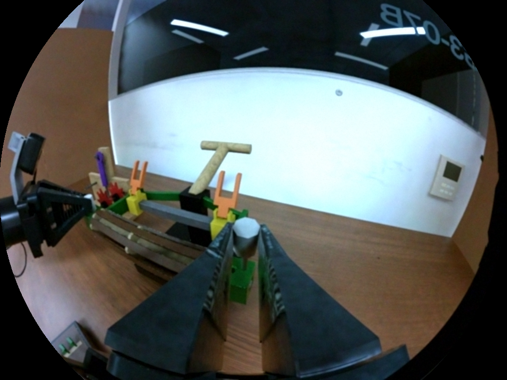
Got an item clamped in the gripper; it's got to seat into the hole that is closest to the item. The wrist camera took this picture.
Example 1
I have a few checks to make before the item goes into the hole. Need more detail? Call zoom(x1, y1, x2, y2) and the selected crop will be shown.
zoom(200, 200, 300, 300)
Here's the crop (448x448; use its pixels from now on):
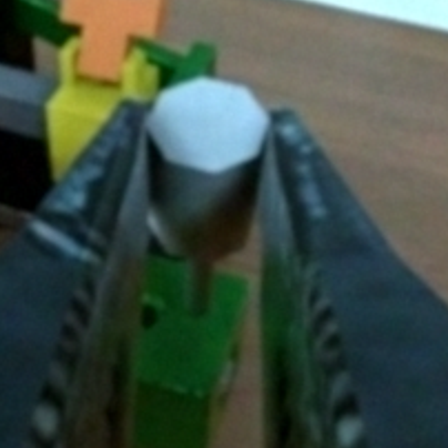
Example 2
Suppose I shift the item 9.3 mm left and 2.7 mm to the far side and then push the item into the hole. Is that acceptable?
No. Tilt the item's rear end 12 deg to the far side, pivoting on its leading end. Then make that move, and push it straight in.
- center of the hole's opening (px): [144, 312]
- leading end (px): [197, 316]
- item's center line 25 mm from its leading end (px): [201, 244]
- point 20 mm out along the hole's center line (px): [142, 236]
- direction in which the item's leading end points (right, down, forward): [-0.06, 0.79, 0.62]
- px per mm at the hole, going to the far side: 4.3
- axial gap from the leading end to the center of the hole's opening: 2.6 mm
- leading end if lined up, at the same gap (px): [144, 303]
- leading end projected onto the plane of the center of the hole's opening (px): [197, 324]
